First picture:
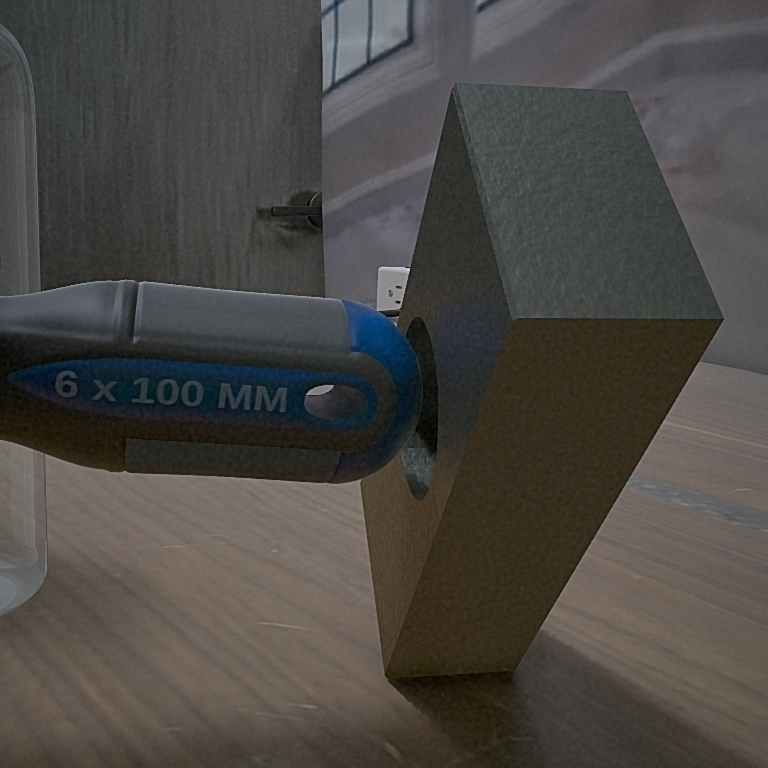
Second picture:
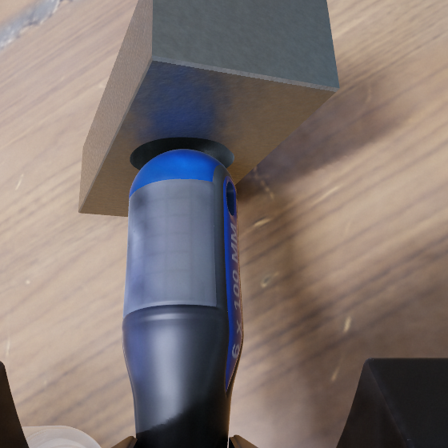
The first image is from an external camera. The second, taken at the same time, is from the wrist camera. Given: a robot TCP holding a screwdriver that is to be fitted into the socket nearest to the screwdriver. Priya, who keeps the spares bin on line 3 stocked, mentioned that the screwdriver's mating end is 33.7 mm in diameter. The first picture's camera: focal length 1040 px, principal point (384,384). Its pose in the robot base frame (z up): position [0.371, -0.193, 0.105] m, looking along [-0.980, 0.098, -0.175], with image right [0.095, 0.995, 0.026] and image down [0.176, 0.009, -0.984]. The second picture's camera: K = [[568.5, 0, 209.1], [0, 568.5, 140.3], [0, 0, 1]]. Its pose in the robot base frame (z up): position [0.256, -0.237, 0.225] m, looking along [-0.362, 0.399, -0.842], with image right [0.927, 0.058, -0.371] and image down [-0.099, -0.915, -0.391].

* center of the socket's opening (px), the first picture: (416,408)
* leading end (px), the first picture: (415,397)
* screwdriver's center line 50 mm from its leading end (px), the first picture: (144,378)
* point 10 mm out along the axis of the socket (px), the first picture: (364,409)
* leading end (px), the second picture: (183,157)
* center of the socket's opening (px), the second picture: (182,159)
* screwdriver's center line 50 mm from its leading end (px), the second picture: (183,312)
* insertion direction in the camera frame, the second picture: [-0.03, -0.90, 0.43]
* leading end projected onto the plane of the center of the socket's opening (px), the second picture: (183,156)
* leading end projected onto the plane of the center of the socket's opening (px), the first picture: (418,397)
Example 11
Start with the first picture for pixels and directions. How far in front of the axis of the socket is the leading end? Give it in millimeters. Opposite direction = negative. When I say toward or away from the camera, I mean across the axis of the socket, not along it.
2
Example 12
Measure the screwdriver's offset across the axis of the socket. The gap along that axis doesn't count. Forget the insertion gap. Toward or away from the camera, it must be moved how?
Away from the camera
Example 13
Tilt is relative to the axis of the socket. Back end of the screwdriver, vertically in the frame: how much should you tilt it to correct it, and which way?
4°, down
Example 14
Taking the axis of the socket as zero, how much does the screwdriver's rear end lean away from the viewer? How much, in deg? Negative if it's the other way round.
-3
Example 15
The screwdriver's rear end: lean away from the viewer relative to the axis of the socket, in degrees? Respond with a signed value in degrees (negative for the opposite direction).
-3
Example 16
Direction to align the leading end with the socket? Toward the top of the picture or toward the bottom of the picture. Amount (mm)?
down, 2 mm
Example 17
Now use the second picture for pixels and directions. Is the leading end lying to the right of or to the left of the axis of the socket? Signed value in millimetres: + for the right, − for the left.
0
